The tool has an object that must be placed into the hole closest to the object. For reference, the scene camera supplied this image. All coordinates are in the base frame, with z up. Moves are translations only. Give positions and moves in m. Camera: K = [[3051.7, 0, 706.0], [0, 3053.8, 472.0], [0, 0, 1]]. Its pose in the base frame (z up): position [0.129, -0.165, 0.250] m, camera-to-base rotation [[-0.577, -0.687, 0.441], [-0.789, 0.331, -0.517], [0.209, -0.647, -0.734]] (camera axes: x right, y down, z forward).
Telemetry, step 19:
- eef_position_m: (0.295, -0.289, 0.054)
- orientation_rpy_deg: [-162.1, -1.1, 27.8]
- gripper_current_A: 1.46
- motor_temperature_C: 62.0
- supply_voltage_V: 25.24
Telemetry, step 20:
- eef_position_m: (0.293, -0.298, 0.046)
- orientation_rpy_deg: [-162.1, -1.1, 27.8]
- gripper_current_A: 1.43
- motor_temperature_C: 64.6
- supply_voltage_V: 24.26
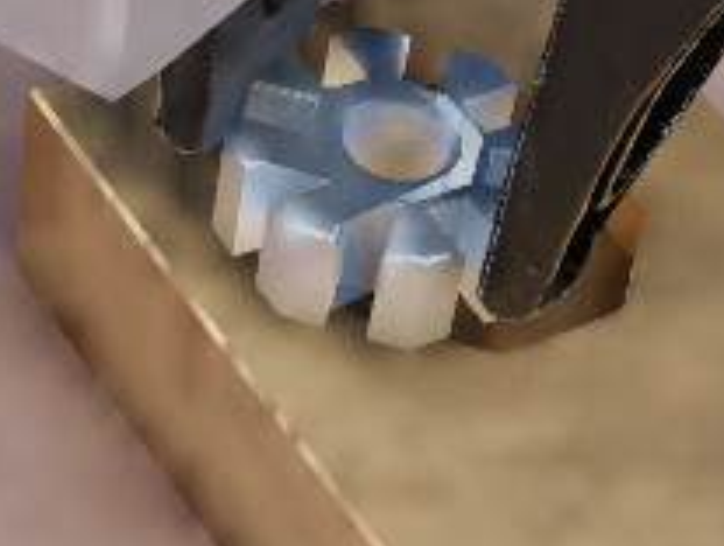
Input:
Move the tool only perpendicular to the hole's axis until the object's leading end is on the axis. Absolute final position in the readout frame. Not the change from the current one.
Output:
(0.293, -0.308, 0.046)

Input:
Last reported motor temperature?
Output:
64.6 C

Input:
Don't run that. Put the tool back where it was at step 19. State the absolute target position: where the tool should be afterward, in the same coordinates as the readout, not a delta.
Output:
(0.295, -0.289, 0.054)
